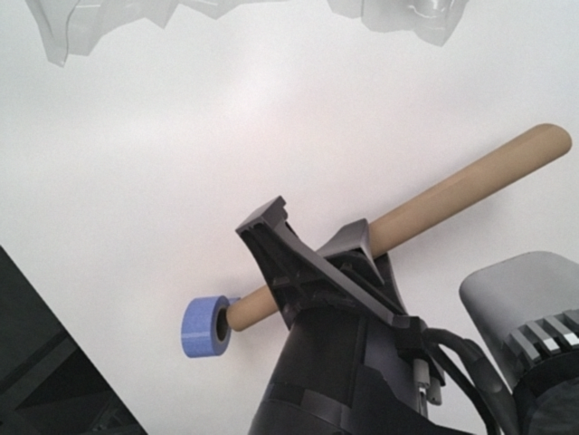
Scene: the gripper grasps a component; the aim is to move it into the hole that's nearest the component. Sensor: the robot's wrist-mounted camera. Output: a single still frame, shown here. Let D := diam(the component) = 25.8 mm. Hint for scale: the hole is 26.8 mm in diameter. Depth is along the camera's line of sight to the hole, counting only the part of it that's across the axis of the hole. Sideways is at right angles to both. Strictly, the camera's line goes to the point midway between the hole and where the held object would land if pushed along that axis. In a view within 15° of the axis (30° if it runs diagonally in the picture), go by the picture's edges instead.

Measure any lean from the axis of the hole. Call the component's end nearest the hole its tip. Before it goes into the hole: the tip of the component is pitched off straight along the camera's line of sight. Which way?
Away from the lens

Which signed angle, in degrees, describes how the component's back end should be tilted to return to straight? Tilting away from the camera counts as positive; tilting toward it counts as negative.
+20.0°

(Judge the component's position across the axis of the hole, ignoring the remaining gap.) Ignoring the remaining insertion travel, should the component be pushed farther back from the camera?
No.

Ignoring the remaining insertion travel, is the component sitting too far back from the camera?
Yes.

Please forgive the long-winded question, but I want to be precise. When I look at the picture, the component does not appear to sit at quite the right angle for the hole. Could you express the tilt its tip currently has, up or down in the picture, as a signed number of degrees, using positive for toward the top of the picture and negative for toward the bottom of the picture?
-19.2°

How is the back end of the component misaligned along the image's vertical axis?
Tilted up

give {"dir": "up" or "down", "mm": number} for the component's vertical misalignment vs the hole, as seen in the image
{"dir": "up", "mm": 3.3}

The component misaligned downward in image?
No

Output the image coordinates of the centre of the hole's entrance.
(222, 323)

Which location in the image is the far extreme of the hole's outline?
(228, 323)

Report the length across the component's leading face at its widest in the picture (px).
28 px

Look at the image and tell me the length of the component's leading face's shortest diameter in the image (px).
17 px

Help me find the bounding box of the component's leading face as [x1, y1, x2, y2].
[225, 305, 243, 332]

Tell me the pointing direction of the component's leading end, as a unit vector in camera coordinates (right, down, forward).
[-0.82, 0.53, 0.22]

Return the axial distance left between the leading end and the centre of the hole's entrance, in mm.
5.3 mm

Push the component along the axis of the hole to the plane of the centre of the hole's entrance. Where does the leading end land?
(229, 319)
